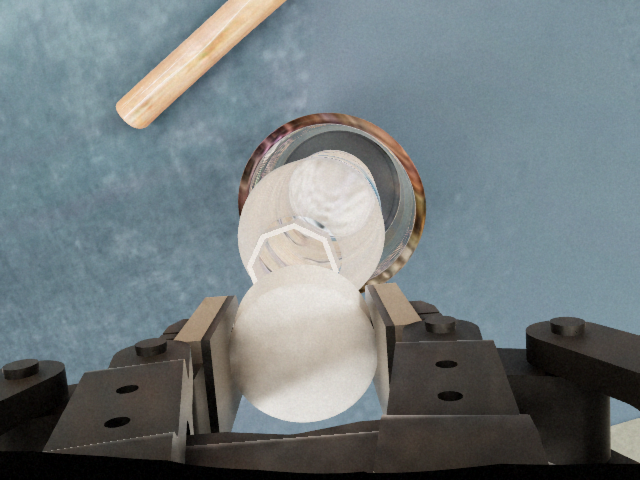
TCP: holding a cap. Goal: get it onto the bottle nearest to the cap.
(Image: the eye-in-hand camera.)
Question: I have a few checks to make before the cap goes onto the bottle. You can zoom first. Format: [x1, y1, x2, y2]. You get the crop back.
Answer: [200, 210, 440, 450]
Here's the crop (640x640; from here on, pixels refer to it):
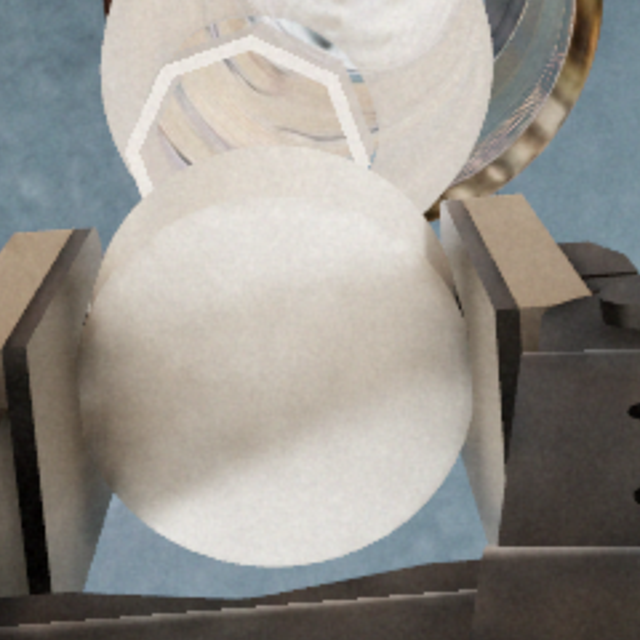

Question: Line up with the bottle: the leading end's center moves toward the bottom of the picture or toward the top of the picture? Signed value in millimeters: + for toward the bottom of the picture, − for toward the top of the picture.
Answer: -6.9

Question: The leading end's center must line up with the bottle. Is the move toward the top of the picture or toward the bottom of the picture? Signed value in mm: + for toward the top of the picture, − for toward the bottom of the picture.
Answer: 6.9

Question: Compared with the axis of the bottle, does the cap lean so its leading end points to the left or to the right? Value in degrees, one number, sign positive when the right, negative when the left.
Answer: -5

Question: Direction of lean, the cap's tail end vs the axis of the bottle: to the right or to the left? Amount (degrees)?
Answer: right, 5°

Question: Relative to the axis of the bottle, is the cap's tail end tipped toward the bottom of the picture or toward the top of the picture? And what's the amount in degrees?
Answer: down, 5°

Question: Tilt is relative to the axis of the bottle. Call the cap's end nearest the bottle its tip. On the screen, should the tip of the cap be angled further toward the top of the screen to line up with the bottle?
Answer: No
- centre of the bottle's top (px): (246, 157)
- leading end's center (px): (275, 320)
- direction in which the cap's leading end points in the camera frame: [-0.02, -0.25, 0.97]

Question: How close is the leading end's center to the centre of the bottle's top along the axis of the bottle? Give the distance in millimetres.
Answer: Unclear from nearly end-on: probably 27 to 45 mm. A side view would help.
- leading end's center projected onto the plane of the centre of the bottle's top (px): (306, 224)
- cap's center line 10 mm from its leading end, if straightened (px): (263, 358)
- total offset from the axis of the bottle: 9.2 mm
